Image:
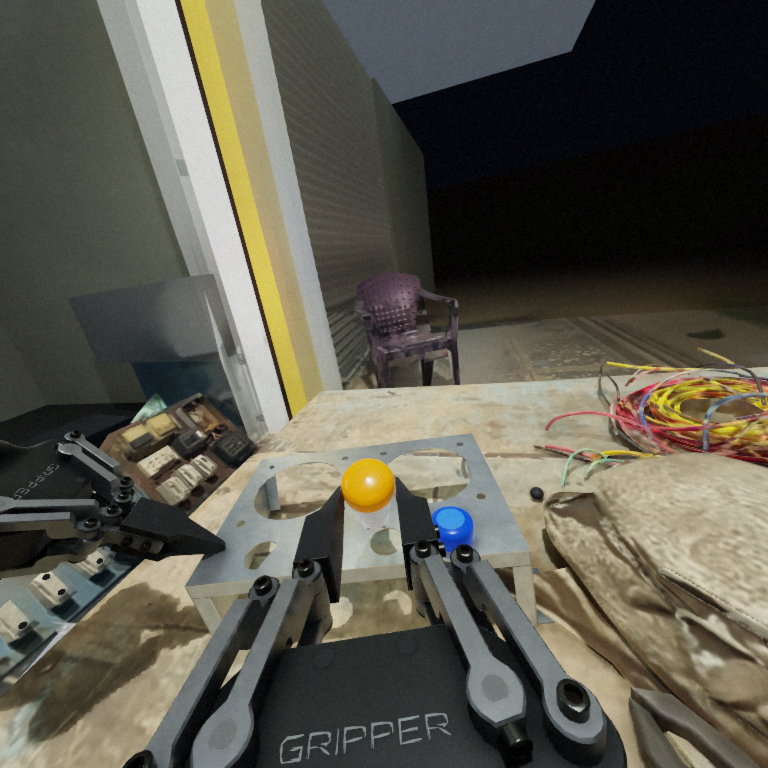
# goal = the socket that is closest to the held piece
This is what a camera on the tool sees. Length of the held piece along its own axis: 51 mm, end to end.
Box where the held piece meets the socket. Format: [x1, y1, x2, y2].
[310, 410, 470, 570]
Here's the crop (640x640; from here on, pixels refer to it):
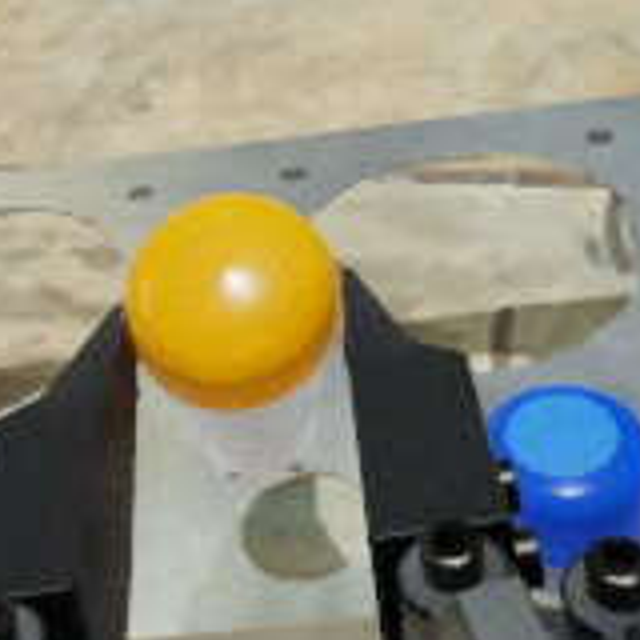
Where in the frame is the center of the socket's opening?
(308, 524)
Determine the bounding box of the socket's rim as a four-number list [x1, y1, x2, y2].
[240, 471, 376, 582]
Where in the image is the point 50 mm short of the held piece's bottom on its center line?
(226, 273)
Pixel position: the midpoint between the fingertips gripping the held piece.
(232, 291)
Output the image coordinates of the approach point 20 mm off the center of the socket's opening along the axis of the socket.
(289, 424)
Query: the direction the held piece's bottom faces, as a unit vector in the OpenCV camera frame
[0.08, 0.71, 0.70]
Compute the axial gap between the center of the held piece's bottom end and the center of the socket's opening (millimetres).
18.3 mm
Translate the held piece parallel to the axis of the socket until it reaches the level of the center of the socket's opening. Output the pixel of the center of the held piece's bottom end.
(281, 531)
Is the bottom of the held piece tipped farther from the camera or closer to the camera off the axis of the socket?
farther
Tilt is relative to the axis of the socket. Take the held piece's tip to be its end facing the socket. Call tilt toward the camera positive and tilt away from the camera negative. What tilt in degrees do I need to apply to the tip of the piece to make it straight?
+24°
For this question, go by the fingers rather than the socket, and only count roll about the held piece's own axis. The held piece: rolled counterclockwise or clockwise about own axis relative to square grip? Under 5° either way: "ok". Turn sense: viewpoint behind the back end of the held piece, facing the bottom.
ok
